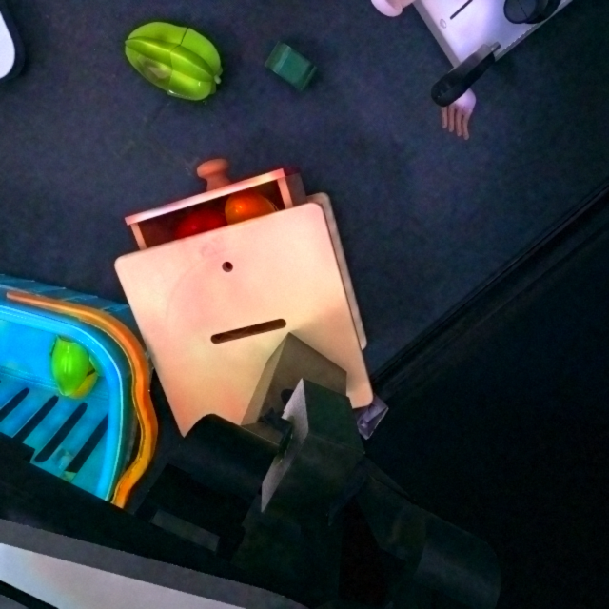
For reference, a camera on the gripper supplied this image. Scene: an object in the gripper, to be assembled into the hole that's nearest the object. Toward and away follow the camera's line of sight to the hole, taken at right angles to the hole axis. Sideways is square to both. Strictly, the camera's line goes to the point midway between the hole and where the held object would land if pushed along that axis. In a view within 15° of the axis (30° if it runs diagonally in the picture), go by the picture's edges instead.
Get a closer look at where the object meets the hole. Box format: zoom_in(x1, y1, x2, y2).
zoom_in(180, 360, 390, 570)
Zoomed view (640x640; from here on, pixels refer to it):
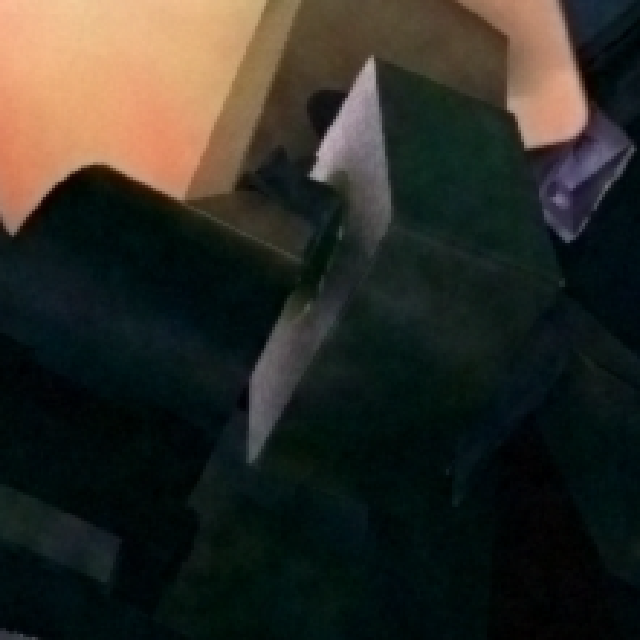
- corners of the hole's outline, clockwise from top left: (257, 265), (391, 352), (361, 568), (196, 463)
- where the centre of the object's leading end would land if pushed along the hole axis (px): (302, 414)
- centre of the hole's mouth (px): (304, 402)
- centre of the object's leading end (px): (326, 387)
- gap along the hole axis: 5.5 mm
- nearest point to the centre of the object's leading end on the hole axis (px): (327, 374)
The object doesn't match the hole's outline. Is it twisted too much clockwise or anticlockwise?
anticlockwise
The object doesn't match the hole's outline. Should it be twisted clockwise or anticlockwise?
clockwise
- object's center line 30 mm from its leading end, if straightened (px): (464, 226)
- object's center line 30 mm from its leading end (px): (433, 203)
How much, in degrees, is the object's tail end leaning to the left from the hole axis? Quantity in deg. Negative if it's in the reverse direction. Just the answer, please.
9
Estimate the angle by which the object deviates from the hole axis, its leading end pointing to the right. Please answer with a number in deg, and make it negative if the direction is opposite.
9
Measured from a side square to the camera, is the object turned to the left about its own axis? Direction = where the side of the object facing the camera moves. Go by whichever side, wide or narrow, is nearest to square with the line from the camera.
no
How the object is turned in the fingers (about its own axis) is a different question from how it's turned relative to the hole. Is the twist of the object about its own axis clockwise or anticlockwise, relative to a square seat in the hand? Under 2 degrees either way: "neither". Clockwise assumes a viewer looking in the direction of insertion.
anticlockwise
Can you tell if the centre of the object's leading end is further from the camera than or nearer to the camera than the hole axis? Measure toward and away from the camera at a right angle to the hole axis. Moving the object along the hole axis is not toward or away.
nearer
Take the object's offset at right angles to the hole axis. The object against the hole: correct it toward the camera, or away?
away
